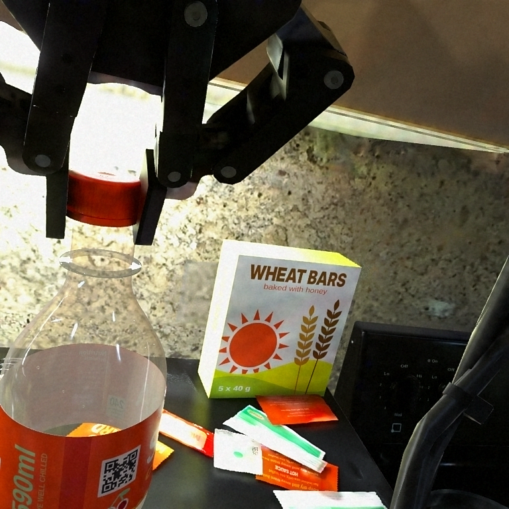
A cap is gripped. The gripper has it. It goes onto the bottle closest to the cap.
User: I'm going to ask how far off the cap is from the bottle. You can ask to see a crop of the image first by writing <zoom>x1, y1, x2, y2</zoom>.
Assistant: <zoom>0, 140, 180, 320</zoom>
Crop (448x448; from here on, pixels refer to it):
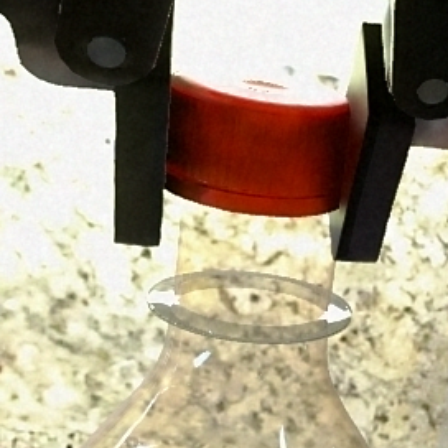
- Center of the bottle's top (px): (253, 299)
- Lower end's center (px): (252, 187)
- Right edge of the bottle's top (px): (352, 308)
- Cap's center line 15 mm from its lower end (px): (263, 98)
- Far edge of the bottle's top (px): (256, 269)
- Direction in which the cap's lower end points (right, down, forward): [-0.22, 0.92, 0.31]
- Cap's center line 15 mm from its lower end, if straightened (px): (262, 97)
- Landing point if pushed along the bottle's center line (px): (241, 297)
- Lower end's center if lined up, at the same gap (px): (265, 189)
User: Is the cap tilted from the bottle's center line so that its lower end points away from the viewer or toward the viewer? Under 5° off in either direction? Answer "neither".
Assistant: neither
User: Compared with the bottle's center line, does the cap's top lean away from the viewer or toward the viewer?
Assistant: Toward
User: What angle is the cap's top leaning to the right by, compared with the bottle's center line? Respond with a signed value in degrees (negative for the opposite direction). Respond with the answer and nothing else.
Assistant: 0
